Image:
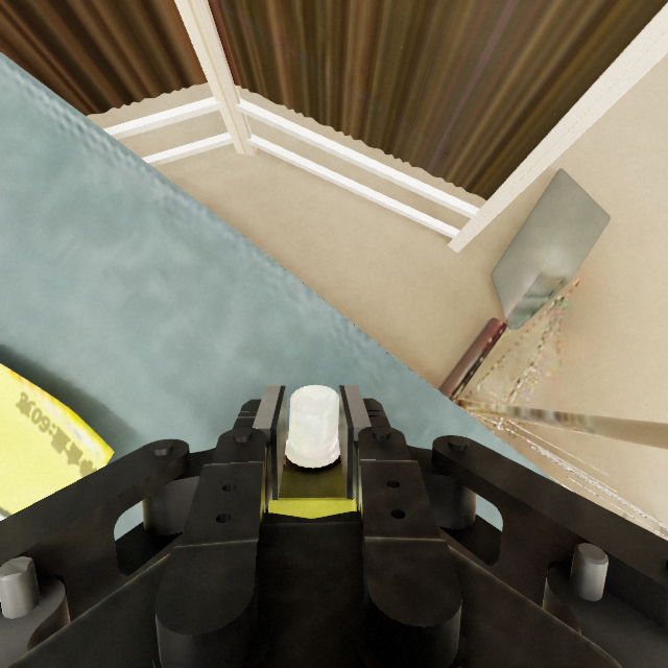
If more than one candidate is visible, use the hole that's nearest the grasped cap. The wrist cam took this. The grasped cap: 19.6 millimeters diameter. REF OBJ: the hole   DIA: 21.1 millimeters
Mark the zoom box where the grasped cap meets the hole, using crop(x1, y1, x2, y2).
crop(210, 360, 380, 530)
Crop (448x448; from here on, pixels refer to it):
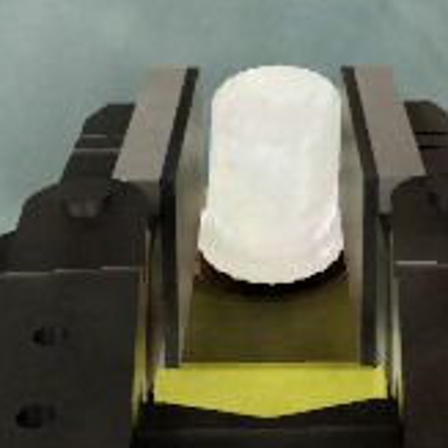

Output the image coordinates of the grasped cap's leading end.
(271, 241)

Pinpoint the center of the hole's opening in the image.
(273, 259)

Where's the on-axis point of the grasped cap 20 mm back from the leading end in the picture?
(271, 110)

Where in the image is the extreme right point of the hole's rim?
(350, 252)

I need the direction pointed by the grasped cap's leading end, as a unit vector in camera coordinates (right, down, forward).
[-0.02, 0.94, 0.35]

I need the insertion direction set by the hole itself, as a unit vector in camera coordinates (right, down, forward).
[0.06, 0.98, 0.18]

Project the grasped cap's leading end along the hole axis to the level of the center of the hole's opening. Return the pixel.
(273, 270)

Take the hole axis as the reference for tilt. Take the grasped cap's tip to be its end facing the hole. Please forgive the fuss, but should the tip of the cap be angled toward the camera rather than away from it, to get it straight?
Yes

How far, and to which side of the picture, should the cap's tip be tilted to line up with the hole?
4° to the right

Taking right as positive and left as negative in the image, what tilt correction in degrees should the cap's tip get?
4°

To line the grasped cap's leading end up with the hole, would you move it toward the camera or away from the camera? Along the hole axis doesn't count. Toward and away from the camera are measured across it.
away
